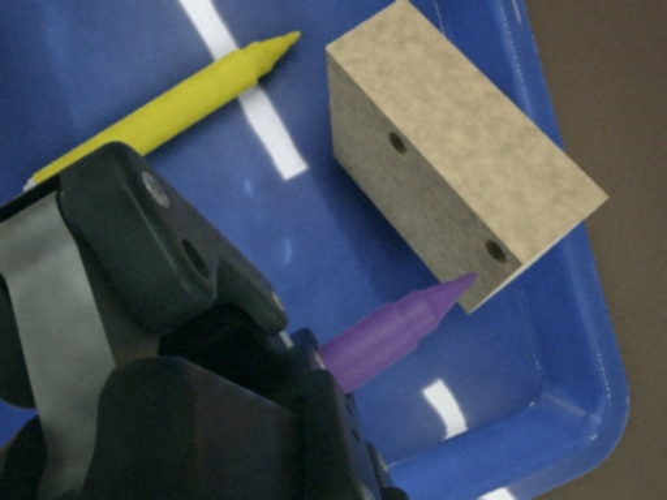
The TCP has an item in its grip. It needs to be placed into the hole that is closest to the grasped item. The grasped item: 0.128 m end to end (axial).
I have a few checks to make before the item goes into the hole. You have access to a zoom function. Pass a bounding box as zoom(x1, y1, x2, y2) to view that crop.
zoom(410, 200, 550, 340)
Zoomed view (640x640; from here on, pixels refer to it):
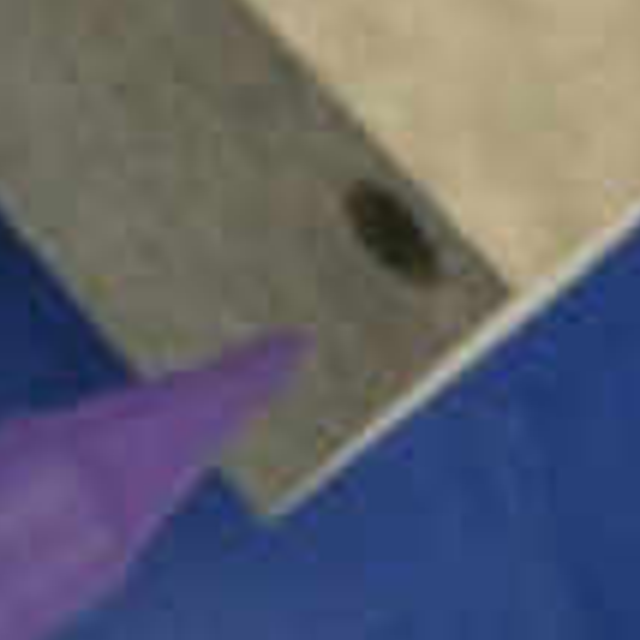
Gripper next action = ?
Tilt the item's tail end 4° down in the image, pivoting on its leading end. Shift the item 1.7 mm up in the image and 8.8 mm closer to the camera. Then guide it straight in.
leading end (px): (305, 336)
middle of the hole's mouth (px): (391, 235)
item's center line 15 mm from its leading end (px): (122, 458)
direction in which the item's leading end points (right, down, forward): [0.84, -0.53, 0.14]
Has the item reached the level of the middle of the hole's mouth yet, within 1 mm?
no
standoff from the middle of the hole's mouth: 5.5 mm
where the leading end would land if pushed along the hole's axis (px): (367, 288)
